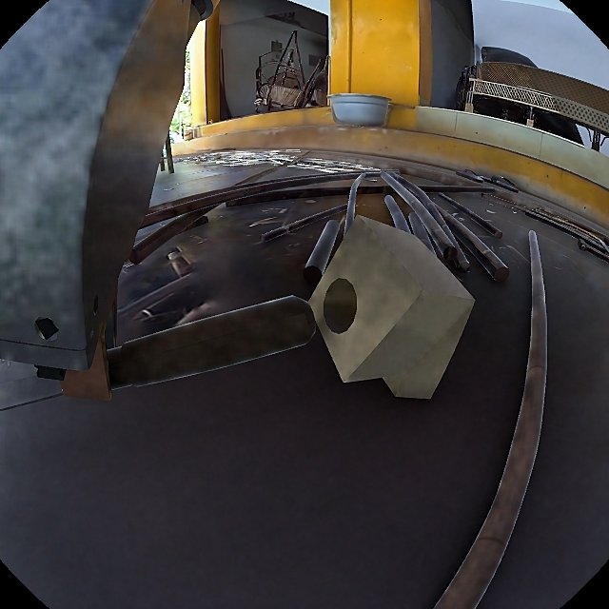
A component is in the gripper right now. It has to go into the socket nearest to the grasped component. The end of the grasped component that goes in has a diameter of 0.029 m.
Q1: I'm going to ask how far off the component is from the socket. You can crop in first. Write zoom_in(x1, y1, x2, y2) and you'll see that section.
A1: zoom_in(70, 150, 390, 470)
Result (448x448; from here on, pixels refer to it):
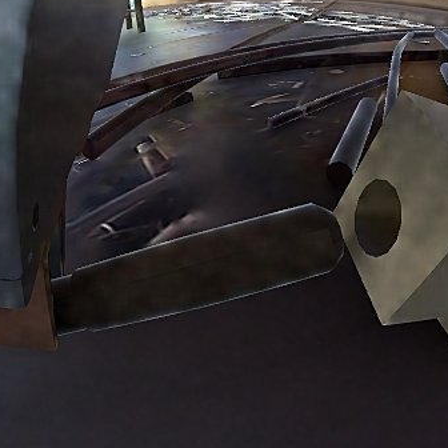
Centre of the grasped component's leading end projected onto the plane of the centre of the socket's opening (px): (362, 235)
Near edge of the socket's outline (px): (401, 218)
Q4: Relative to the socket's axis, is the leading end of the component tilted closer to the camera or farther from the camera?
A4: Closer
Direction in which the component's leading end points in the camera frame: [0.92, -0.24, 0.31]
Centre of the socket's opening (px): (376, 217)
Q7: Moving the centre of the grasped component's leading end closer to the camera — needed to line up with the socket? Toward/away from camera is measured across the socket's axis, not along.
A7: Yes
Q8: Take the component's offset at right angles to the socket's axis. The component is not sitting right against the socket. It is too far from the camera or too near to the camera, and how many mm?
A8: Too far from the camera, by 8.7 mm.
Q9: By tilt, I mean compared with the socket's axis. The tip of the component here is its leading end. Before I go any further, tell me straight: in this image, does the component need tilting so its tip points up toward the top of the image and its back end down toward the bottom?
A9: No
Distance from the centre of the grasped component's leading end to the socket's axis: 11.6 mm
